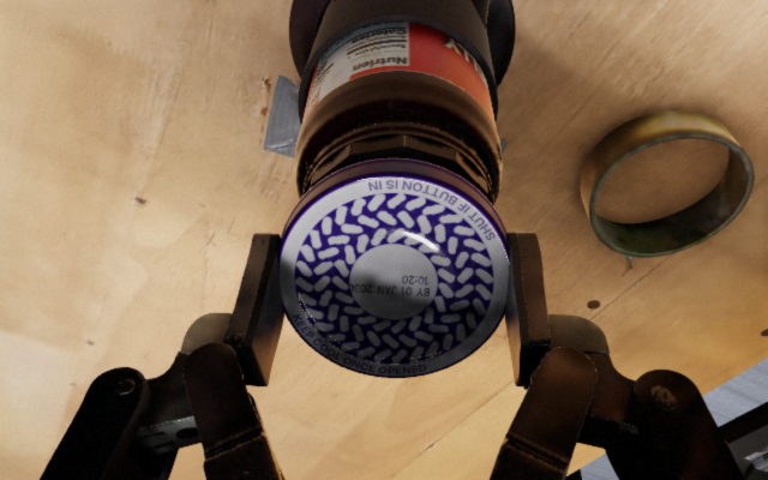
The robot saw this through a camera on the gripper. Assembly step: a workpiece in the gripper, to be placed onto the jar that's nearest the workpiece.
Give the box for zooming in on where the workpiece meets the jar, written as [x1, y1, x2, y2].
[150, 60, 530, 440]
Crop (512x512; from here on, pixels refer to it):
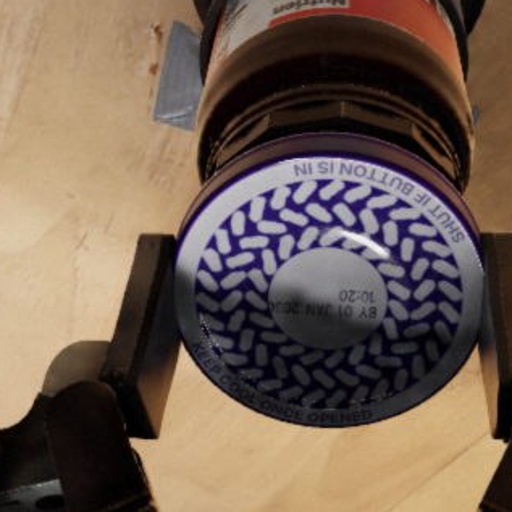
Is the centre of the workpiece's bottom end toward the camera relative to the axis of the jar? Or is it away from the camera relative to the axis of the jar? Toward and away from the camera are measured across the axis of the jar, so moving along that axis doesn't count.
toward
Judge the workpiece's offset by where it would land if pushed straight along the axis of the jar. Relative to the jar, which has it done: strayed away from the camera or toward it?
toward
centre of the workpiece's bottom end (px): (328, 280)
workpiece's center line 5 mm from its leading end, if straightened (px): (328, 297)
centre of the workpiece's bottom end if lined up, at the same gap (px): (331, 282)
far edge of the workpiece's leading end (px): (326, 405)
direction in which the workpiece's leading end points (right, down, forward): [0.04, -0.45, 0.89]
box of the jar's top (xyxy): [205, 118, 460, 312]
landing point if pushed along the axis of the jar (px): (329, 223)
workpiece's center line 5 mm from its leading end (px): (328, 292)
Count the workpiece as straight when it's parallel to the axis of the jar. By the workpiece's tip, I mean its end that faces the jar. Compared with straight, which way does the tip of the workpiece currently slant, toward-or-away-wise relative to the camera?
Away from the camera
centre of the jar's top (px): (332, 225)
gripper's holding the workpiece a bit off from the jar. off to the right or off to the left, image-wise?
to the left
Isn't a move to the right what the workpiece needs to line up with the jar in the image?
Yes
